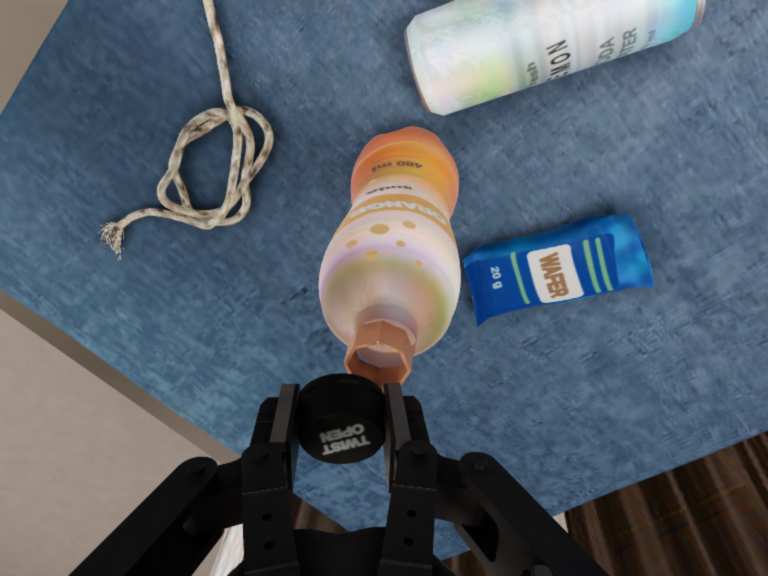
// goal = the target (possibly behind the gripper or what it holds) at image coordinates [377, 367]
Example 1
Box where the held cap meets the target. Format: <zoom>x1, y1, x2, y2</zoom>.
<zoom>250, 300, 460, 510</zoom>
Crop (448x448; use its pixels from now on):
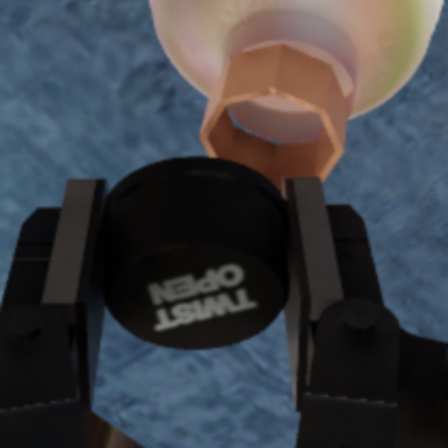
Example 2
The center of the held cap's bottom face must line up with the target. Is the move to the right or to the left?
Right
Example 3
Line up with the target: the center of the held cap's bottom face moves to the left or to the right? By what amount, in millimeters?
Right, 10.9 mm
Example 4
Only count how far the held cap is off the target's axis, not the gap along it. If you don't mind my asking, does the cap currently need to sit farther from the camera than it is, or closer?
closer
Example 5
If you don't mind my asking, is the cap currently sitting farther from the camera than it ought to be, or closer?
farther
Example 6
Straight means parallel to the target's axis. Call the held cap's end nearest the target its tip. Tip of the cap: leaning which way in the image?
Left
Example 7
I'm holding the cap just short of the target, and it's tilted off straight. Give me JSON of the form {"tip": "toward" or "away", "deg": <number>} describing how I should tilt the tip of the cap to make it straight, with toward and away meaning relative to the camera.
{"tip": "away", "deg": 4.2}
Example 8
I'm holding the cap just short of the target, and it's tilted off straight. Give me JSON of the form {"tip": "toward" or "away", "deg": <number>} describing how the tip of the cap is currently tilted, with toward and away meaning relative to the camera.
{"tip": "toward", "deg": 4.2}
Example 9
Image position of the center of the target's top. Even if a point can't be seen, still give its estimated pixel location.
(271, 144)
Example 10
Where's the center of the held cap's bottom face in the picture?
(194, 218)
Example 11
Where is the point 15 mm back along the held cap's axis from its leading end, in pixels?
(194, 289)
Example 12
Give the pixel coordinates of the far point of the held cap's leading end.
(183, 275)
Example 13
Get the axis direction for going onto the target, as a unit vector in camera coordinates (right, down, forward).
[0.11, -0.55, 0.83]
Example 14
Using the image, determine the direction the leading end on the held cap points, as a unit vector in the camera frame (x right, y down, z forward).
[-0.06, -0.63, 0.77]
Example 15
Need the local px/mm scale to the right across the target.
5.3
